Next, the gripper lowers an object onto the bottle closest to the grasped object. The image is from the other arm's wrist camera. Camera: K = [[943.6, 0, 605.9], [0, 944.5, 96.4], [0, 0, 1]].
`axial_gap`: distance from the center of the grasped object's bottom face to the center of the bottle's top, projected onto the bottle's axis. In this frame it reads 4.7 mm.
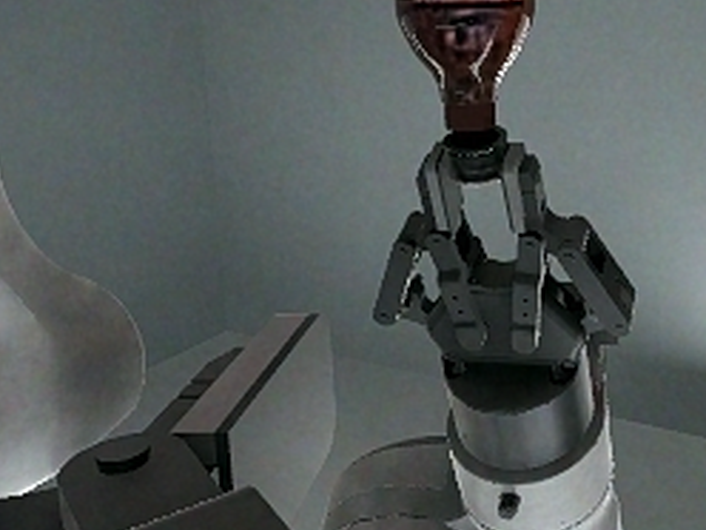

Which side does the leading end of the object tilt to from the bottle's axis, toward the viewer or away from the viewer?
Toward
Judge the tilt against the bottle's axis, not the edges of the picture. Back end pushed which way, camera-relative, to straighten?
Toward the camera.
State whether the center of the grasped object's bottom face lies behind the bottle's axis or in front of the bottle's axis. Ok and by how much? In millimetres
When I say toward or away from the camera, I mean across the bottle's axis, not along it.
Hard to tell from this view: somewhere between 8.0 mm in front and 20.0 mm behind. A closer look or another angle would help.
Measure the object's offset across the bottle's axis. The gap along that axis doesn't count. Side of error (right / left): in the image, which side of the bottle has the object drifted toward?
Right
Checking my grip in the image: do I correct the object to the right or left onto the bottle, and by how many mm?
Left, 2.0 mm
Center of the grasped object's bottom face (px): (475, 137)
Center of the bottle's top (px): (470, 126)
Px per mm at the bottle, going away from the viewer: 0.4
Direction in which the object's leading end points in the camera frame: [-0.07, -0.92, -0.38]
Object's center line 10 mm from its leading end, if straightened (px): (475, 159)
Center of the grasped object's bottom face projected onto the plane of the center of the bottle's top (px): (474, 127)
